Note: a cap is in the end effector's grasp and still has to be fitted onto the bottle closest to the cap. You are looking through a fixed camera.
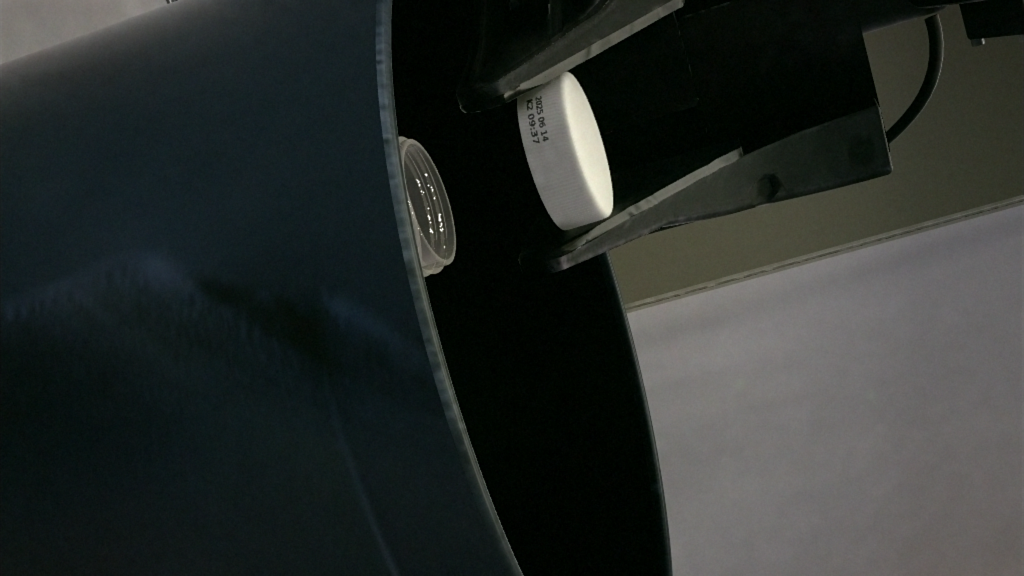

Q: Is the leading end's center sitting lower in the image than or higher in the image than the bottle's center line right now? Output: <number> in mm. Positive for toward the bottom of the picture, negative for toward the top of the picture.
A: -2.1
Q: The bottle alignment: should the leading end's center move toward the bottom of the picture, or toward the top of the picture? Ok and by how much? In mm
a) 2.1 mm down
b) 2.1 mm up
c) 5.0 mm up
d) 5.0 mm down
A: a
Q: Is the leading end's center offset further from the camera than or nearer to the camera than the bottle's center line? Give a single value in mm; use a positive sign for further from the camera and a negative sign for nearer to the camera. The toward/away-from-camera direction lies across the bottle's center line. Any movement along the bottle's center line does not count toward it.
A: 4.5
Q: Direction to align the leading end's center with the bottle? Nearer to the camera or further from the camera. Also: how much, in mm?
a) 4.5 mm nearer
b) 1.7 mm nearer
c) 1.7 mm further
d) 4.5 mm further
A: a
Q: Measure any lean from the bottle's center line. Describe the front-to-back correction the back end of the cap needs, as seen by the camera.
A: Leaning away from the camera
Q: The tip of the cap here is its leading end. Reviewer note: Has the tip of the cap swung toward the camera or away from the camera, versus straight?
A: The tip has swung 2° away from the camera.
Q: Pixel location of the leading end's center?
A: x=544, y=157
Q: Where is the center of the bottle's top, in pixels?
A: x=430, y=201
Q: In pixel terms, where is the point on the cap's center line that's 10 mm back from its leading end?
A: x=580, y=146
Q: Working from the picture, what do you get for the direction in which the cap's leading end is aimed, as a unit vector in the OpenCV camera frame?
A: [-0.93, 0.25, 0.28]
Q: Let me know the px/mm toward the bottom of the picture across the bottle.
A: 3.8
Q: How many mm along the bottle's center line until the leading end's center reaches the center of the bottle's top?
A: 32.1 mm
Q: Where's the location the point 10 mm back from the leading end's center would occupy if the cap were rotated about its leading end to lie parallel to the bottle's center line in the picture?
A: x=580, y=146
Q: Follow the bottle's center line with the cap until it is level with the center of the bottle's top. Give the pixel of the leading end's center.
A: x=432, y=192
